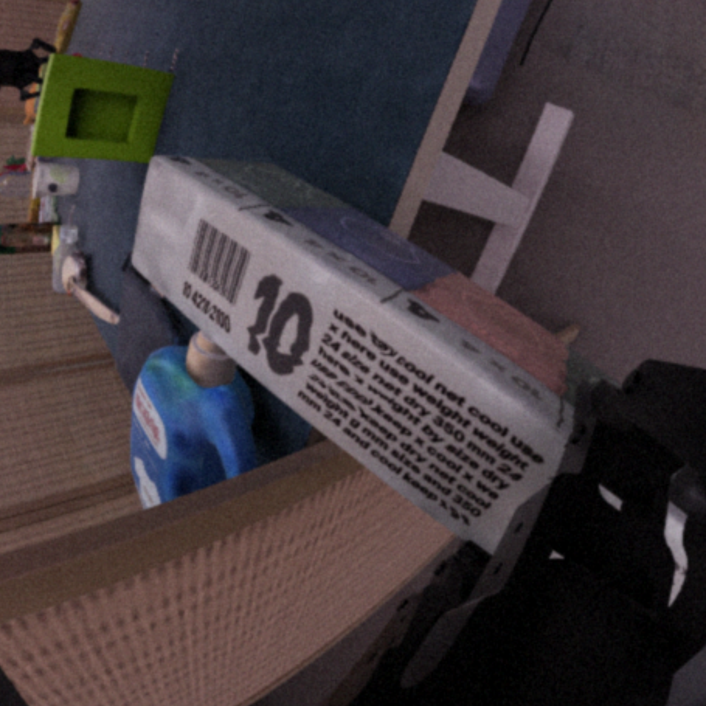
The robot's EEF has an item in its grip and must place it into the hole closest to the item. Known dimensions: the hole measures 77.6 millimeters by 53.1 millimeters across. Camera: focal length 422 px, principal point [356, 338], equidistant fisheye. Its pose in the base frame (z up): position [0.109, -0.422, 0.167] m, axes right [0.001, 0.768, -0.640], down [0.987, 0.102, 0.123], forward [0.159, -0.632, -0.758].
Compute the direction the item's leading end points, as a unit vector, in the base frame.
[-0.51, -0.83, 0.22]
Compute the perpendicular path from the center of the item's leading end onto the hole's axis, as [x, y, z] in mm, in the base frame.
[-9.4, 4.6, -18.1]
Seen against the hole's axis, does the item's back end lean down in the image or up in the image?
Down
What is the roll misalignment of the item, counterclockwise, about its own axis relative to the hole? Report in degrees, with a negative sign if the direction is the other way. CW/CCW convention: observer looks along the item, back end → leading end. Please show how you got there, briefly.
Across its leading end, its midline runs from [189, 251] to [217, 157]
Matched to the hole, that would run from [188, 251] to [217, 157]
So it's rolled about 1° counterclockwise
Answer: 1
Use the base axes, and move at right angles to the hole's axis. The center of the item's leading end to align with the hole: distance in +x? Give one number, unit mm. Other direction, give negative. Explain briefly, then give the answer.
Move right ≈ 20.9 mm, along [-0.42, 0.21, -0.88]
Move down in the image ≈ -0.8 mm, along [0.79, -0.39, -0.47]
x: 20.9 × -0.42 + -0.8 × 0.79 = -9.4 mm
Answer: -9.4
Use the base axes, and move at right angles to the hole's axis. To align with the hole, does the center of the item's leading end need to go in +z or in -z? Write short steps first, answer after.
Move right ≈ 20.9 mm, along [-0.42, 0.21, -0.88]
Move down in the image ≈ -0.8 mm, along [0.79, -0.39, -0.47]
z: 20.9 × -0.88 + -0.8 × -0.47 = -18.0 mm
Answer: -z
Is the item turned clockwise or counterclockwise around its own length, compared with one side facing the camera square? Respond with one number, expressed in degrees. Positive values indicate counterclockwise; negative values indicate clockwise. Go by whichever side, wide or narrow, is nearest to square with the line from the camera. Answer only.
26
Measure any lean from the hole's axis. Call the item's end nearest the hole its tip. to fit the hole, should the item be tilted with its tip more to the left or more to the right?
right
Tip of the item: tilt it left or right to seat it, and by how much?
Right by 9°
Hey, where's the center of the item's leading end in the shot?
[201, 206]
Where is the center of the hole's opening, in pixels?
[103, 116]
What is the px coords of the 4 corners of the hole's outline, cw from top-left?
[74, 86], [143, 96], [131, 144], [63, 138]
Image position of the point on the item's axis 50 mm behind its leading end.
[276, 256]
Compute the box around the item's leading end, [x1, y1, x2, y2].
[126, 153, 269, 262]
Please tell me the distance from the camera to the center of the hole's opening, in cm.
47.7 cm
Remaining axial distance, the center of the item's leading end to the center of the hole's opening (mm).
Hard to tell from nearly end-on: roughly 276 to 324 mm. A look from the side would settle it.
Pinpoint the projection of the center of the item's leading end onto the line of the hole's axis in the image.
[239, 188]
